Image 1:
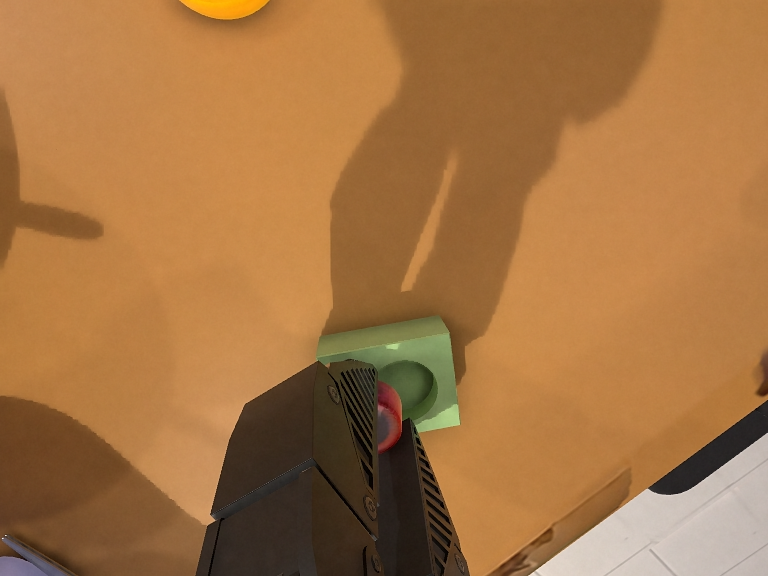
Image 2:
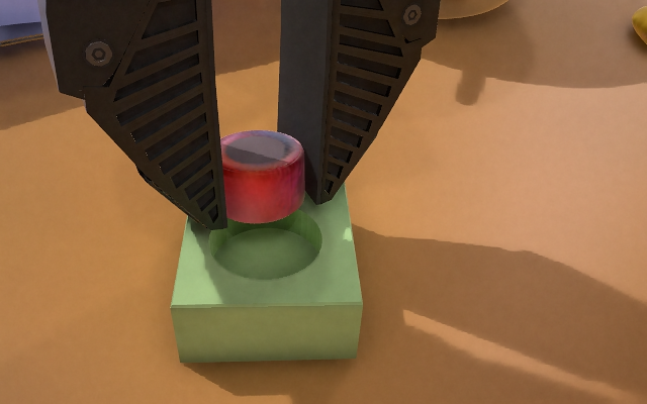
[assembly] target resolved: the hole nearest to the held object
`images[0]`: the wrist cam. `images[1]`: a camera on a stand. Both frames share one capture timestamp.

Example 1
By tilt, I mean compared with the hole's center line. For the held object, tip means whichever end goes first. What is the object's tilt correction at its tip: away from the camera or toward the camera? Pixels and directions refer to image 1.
The tip needs 2° away from the camera.
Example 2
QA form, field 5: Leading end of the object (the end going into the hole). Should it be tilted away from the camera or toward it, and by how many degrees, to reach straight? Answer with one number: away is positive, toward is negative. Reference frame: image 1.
2°
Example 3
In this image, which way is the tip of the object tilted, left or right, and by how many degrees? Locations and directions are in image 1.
Right, 6 degrees
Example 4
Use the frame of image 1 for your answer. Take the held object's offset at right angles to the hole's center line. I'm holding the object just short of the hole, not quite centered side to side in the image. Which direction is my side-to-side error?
Leftward.
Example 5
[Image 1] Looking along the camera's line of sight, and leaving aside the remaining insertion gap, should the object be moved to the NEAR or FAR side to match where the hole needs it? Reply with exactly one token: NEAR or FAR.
NEAR
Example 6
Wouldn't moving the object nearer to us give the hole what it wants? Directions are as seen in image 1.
Yes
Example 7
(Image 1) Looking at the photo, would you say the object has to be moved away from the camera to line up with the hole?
No
